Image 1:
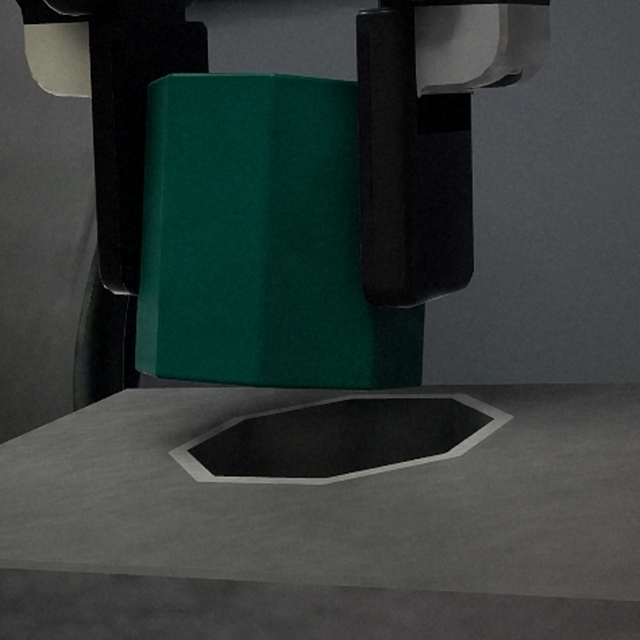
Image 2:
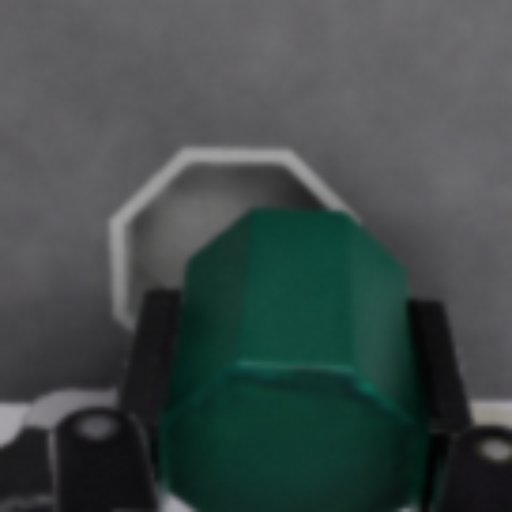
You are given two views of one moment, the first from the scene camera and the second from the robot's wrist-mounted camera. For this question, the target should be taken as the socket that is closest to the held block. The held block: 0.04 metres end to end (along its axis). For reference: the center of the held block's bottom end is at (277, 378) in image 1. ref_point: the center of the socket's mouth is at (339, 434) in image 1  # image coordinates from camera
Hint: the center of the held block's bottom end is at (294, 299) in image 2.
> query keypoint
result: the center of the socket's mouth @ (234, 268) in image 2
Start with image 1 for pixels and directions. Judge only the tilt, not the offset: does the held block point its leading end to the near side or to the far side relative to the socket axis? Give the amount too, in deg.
8 deg to the near side
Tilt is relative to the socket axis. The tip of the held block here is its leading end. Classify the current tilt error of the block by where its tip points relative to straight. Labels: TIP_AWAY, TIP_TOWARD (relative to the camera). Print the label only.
TIP_TOWARD
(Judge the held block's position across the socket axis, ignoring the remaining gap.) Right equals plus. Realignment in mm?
7.4 mm
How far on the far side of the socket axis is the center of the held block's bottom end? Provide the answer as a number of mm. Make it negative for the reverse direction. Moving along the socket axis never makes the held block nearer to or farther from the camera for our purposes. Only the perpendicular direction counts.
+7.3
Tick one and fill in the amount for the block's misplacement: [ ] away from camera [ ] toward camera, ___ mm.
Away from camera, 7.3 mm
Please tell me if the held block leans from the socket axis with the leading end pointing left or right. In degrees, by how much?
10 deg left
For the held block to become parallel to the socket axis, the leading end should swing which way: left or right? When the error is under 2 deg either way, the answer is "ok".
Right
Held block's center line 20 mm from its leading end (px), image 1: (284, 233)
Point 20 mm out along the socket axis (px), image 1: (320, 288)
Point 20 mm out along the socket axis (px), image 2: (238, 318)
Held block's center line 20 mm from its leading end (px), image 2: (292, 376)
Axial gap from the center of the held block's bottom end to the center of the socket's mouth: 7.2 mm
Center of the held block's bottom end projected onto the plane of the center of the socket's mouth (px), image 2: (291, 282)
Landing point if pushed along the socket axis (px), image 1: (283, 429)
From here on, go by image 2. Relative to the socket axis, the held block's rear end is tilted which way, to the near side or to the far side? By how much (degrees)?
11 deg to the far side
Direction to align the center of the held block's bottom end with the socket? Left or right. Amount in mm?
9.6 mm left
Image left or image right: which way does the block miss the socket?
Image right
